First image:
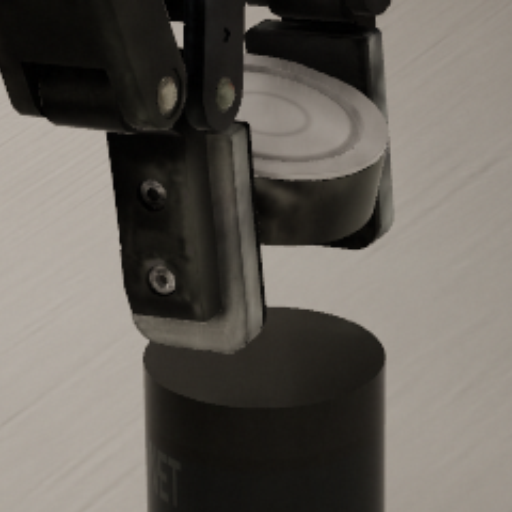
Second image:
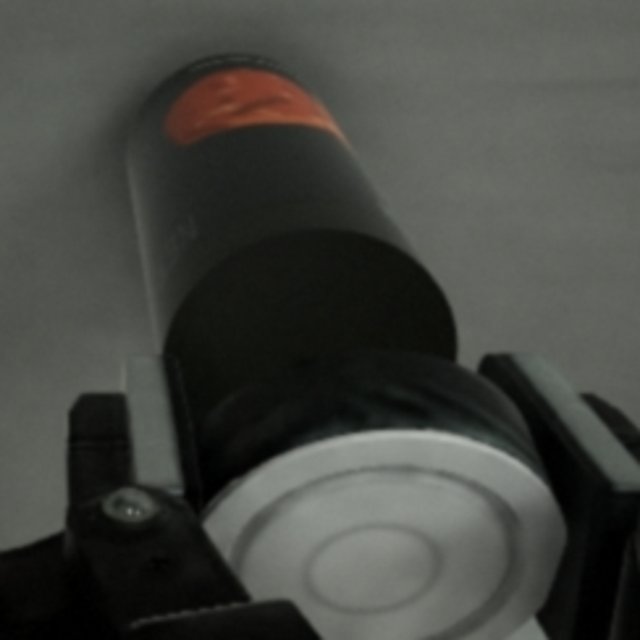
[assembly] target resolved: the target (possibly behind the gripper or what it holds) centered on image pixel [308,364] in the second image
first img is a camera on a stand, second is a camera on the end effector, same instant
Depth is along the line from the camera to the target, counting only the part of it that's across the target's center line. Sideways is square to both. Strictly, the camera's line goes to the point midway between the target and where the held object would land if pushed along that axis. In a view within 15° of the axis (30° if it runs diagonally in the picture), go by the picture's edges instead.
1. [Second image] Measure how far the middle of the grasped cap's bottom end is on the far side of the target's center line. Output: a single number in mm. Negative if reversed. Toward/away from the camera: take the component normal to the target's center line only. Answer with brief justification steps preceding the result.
The second image: leading end at (350,483), target at (308,364)
The first image: leading end at (251,182), target at (264,355)
Let g be the gap along the axis, d the offset away from the second image's camera, and s the offset to the right in the second image
s ≈ -0.3 mm
In the second image it looks 14.3 mm out along the axis: 0.51 g + 0.86 d = 14.3
In the first image it looks 28.0 mm out along the axis: 0.91 g - 0.05 d + 0.42 s = 28.0
Solving: g = 30.8 mm, d = -1.6 mm
Final answer: -1.6

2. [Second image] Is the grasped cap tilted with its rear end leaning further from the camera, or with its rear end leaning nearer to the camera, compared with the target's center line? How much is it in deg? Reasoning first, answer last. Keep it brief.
If it were straight, the grasped cap would be seen about 36° from end-on
It's seen about 47° from end-on
Its rear end leans 47 - 36 = 11° further from the camera, so its leading end points nearer to the camera
Final answer: further, 11°

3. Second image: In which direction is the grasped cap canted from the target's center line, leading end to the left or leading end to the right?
right

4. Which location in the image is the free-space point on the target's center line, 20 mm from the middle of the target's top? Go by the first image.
(262,244)

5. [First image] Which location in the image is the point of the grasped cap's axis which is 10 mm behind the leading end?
(262,128)

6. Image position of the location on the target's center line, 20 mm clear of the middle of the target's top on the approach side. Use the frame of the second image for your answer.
(338,442)

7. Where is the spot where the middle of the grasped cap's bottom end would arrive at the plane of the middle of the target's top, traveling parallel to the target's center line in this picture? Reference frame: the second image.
(302,355)

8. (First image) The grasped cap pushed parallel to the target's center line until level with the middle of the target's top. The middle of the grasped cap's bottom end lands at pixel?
(254,356)

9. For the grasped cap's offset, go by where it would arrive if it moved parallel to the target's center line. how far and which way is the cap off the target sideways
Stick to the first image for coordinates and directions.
1.7 mm left
